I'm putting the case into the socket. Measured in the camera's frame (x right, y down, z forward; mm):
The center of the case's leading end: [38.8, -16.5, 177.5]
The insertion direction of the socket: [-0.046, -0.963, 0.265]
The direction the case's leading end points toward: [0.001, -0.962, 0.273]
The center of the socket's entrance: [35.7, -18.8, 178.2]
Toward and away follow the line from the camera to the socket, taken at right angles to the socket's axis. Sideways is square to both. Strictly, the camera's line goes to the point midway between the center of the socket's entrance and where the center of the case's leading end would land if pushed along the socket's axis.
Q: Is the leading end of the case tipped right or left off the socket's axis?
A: Right
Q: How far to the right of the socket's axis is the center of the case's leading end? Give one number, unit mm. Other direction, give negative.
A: +3
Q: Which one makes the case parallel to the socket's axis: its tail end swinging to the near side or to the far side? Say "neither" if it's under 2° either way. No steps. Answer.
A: neither
